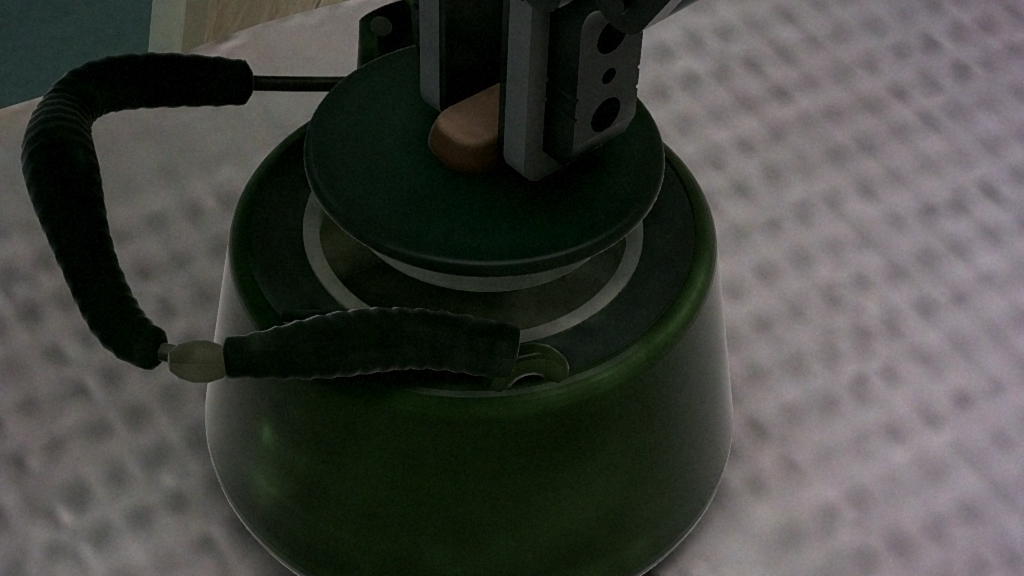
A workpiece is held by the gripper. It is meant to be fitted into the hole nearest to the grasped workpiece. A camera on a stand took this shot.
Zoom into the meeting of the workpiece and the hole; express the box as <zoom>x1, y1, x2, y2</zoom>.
<zoom>210, 0, 750, 540</zoom>
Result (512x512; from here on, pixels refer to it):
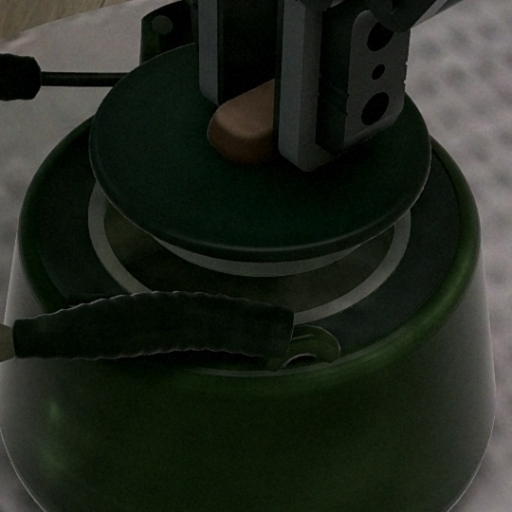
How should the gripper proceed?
Shift the workpiece 3 mm nearer to the camera. Then push it straight in.
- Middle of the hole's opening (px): (249, 211)
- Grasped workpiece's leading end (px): (258, 192)
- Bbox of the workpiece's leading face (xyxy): [131, 112, 386, 279]
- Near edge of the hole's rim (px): (246, 317)
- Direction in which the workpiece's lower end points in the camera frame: [-0.04, 0.73, 0.69]
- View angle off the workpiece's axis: 49°
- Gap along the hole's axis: 3 mm
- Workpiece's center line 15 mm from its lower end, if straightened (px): (260, 130)
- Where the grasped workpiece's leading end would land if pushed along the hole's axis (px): (258, 202)
